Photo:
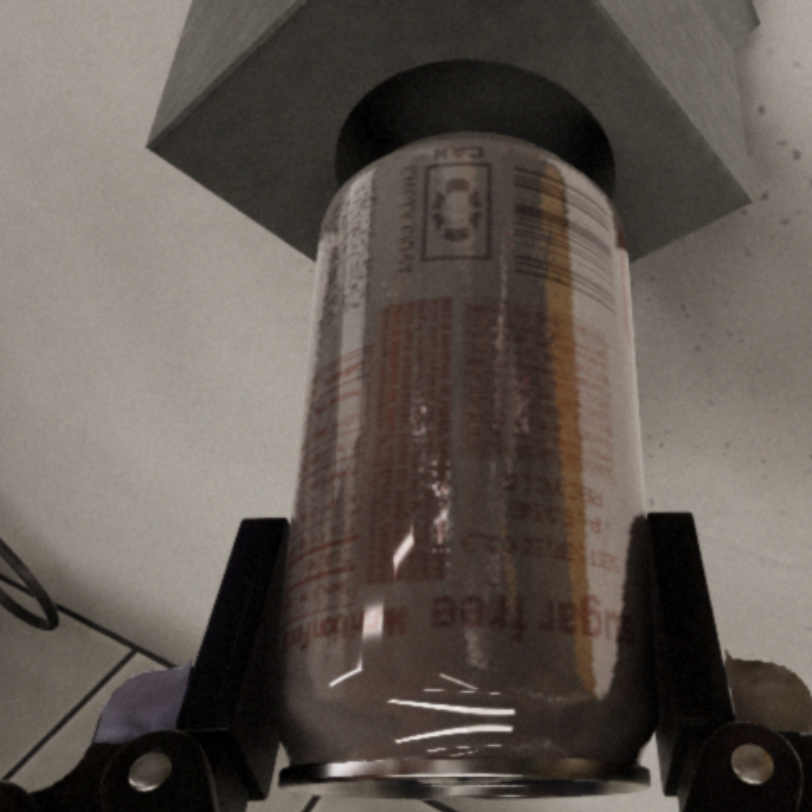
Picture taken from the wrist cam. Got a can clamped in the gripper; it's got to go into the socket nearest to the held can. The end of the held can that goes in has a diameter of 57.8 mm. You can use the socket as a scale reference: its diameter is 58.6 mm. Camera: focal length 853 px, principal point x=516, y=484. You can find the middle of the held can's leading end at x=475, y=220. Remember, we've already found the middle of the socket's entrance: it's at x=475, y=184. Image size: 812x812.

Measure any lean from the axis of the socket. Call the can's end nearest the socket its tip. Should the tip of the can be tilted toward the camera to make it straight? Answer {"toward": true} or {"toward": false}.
{"toward": false}
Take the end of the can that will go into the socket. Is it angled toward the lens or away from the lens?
Toward the lens
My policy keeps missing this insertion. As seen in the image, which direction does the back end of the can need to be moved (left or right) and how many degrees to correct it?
Left, 2 degrees
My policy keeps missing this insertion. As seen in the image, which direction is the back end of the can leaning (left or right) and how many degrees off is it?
Right, 2 degrees
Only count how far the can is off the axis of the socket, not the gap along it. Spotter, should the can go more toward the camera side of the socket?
No
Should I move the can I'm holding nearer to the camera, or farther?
I should move it farther.
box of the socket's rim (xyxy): [335, 59, 615, 277]
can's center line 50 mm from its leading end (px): x=471, y=453
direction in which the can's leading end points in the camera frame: [-0.01, -0.92, 0.39]
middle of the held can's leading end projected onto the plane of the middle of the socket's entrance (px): x=479, y=159
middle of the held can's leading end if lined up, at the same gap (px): x=471, y=244
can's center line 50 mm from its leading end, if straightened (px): x=460, y=443
